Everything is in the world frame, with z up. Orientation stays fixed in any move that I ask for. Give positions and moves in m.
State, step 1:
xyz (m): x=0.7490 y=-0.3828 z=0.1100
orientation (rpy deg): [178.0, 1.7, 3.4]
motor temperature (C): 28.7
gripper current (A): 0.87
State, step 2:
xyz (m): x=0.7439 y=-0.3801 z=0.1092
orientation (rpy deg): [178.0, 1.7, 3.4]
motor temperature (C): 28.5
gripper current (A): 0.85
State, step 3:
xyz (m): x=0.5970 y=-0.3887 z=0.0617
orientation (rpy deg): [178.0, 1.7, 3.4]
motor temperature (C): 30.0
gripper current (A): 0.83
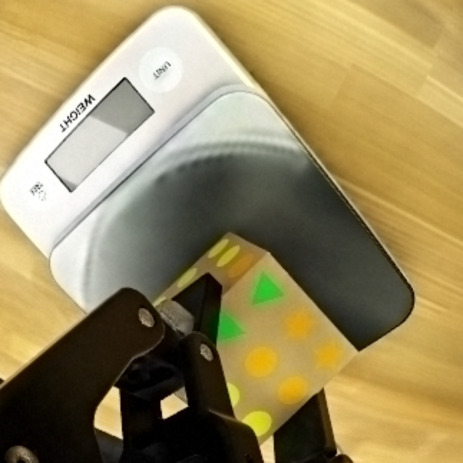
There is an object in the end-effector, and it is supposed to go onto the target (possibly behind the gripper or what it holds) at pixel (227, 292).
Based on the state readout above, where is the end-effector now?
x=0.5970 y=-0.3887 z=0.0617
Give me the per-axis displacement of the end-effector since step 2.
x=-0.1469 y=-0.0086 z=-0.0475
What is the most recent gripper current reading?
0.83 A
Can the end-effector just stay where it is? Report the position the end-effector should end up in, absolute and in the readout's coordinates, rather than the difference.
x=0.5970 y=-0.3887 z=0.0617
